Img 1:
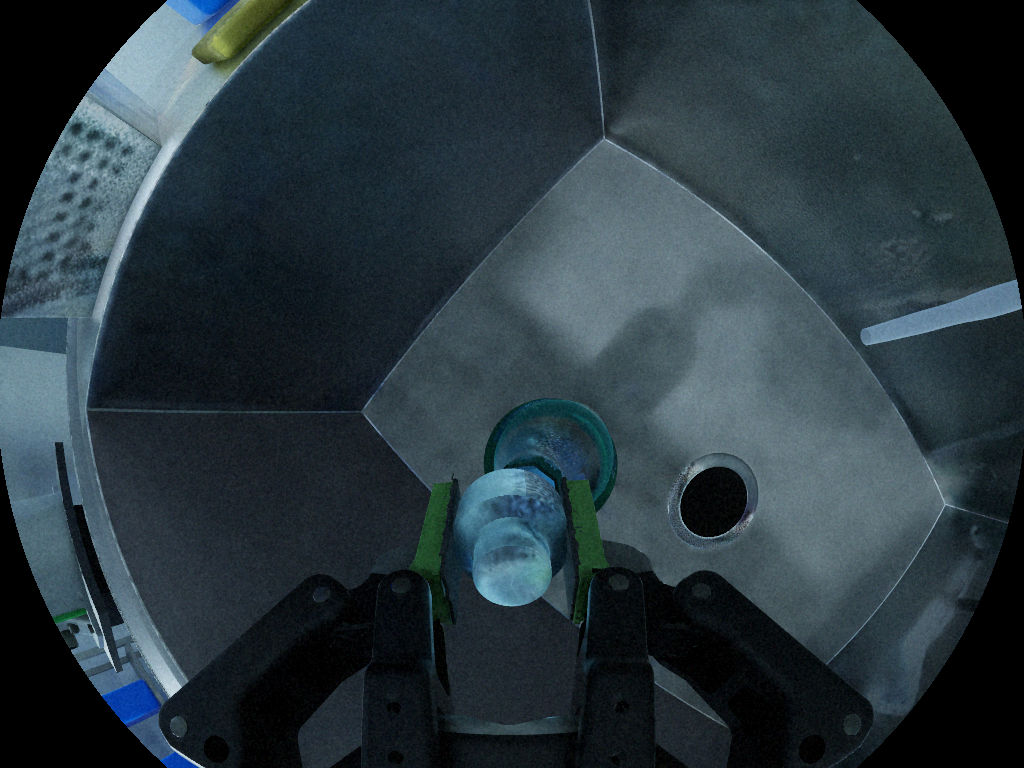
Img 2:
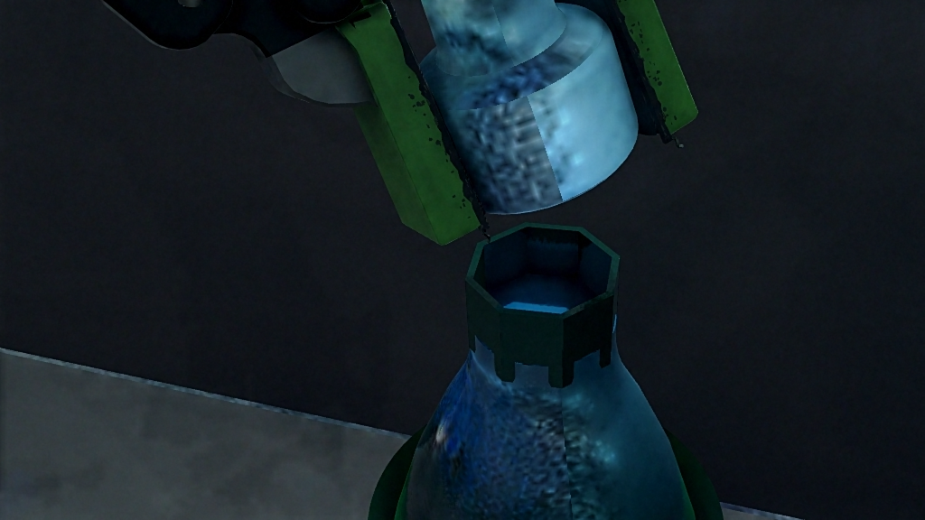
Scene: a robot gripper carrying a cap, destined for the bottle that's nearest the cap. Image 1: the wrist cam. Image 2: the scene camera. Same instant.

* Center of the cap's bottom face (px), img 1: (510, 516)
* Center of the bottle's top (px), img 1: (525, 496)
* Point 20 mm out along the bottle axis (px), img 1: (513, 511)
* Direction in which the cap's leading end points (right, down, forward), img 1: [-0.01, -0.08, 1.00]
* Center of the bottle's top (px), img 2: (543, 267)
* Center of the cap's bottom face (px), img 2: (540, 155)
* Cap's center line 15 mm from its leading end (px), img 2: (514, 81)
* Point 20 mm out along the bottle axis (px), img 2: (542, 178)
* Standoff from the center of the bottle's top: 25 mm
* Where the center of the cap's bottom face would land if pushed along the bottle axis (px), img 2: (540, 266)
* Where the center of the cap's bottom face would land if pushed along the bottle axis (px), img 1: (525, 498)
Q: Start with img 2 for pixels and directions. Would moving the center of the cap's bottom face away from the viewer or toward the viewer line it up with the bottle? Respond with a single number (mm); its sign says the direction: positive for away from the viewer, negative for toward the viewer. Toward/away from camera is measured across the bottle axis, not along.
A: 0
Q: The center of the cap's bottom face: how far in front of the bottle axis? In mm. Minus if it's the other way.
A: 0
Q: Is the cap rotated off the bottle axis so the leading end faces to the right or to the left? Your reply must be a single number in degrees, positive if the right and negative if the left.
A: 16
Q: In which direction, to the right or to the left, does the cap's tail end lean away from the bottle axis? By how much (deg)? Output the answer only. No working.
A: 16° left
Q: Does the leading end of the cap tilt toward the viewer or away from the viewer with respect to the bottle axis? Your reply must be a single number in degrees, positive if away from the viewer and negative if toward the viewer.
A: -1
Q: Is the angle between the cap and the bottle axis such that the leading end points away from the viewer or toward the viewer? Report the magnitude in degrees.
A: 1° toward
